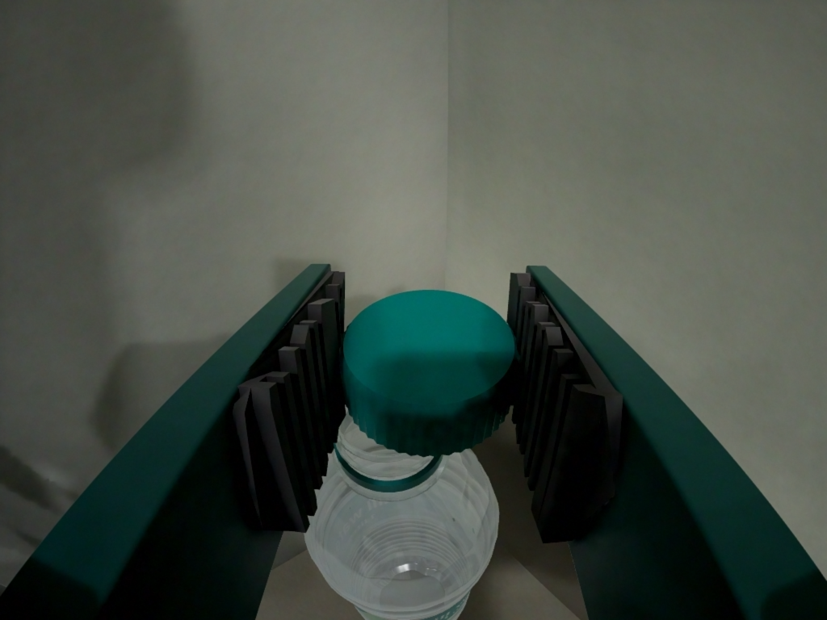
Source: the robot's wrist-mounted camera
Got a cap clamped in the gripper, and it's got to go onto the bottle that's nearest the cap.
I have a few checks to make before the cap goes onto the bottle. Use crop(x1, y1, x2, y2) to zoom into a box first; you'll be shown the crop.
crop(210, 200, 610, 600)
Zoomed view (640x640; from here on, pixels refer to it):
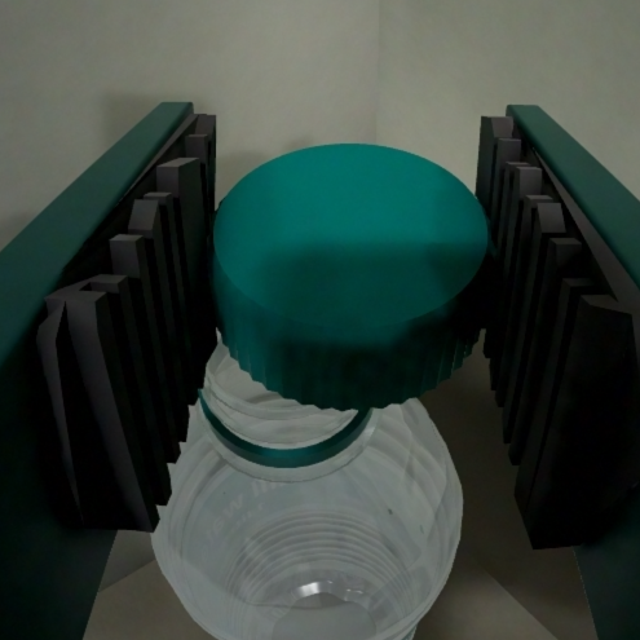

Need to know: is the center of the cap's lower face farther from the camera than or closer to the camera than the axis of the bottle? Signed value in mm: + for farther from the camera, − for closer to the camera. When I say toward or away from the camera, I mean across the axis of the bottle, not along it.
-11

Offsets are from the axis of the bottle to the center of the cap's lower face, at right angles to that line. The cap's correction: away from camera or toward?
Away from the camera.

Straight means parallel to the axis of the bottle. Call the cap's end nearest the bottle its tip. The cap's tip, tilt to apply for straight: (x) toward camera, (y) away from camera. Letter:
y

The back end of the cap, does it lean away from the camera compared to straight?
Yes
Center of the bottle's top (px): [281, 337]
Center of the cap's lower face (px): [349, 297]
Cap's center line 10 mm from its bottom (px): [350, 235]
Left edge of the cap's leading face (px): [215, 304]
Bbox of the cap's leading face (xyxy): [215, 210, 483, 411]
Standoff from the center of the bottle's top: 22 mm
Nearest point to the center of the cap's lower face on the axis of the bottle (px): [269, 238]
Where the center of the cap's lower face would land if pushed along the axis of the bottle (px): [349, 392]
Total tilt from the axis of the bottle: 3 degrees
